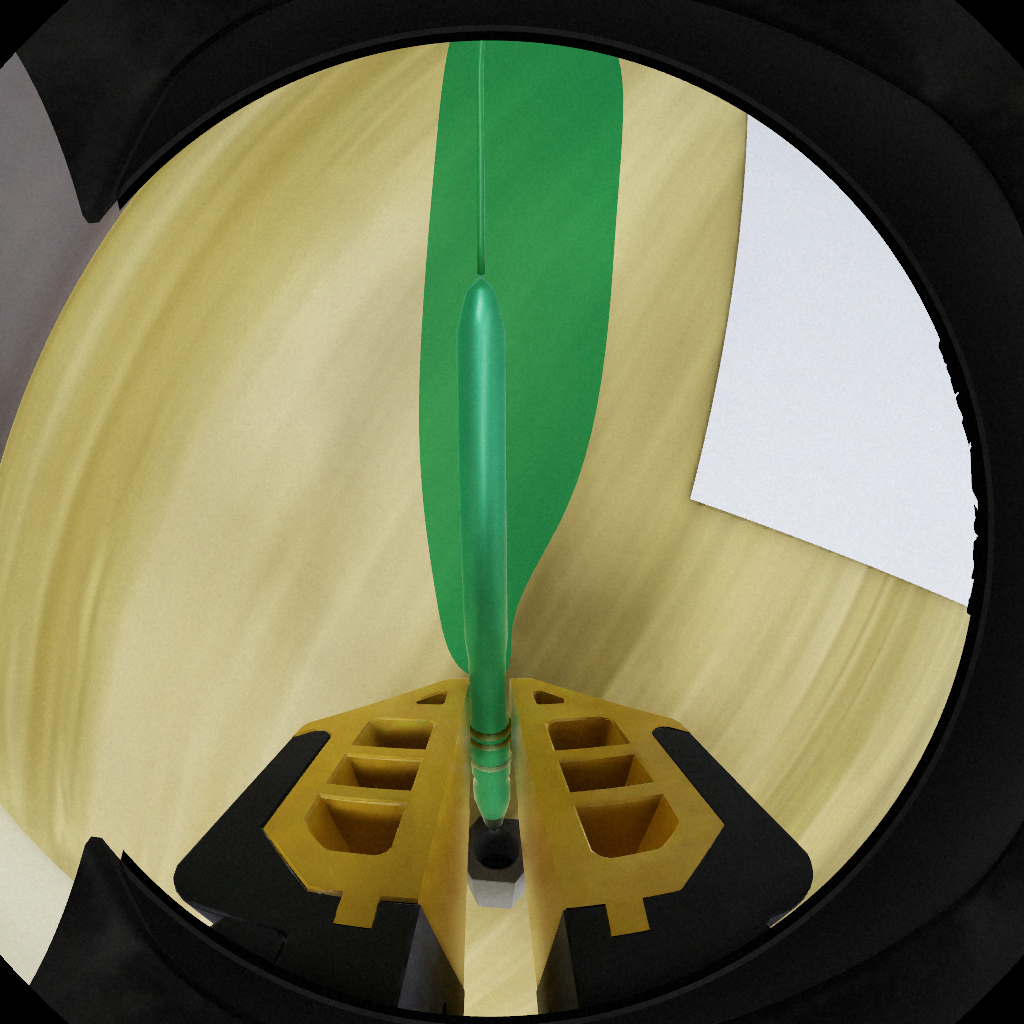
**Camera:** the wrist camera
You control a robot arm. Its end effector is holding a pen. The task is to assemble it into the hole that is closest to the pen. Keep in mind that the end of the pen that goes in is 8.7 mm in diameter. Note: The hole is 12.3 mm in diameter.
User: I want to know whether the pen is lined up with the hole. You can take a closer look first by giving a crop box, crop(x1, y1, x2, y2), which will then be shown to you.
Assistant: crop(410, 750, 560, 900)
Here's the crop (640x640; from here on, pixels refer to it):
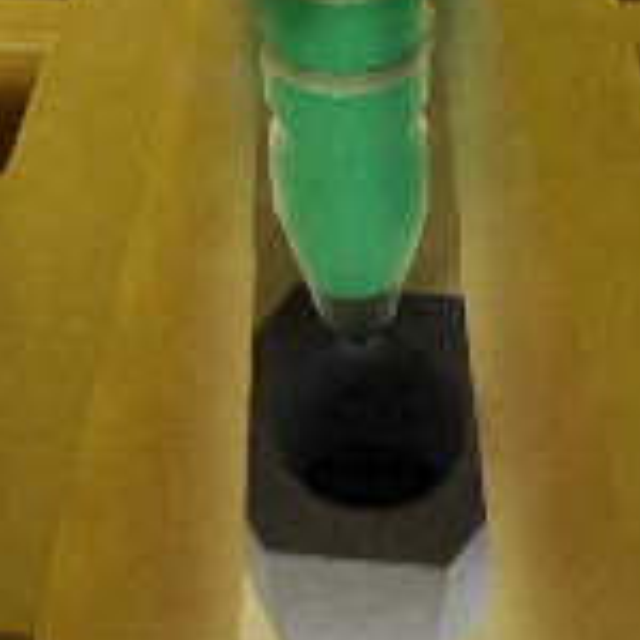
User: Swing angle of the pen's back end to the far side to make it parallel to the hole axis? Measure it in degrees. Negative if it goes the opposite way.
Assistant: -16
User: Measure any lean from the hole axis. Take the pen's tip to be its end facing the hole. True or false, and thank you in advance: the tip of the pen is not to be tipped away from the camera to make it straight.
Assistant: False
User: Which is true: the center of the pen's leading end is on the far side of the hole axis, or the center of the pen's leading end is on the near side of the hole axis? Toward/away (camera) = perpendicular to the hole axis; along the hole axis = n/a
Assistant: Far side
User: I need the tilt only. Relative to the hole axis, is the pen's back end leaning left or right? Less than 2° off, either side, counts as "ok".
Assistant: ok
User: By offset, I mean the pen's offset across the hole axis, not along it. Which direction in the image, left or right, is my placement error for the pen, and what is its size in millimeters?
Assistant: Left, 0.6 mm
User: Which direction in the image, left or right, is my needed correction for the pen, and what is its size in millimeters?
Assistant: Right, 0.6 mm
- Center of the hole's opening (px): [370, 422]
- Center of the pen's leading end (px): [358, 337]
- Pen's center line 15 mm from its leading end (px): [351, 196]
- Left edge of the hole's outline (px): [271, 422]
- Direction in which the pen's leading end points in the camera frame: [0.00, 0.96, 0.29]
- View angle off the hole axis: 16°
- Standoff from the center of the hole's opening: 6.3 mm
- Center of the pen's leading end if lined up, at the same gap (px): [369, 395]
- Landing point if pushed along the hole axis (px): [358, 366]
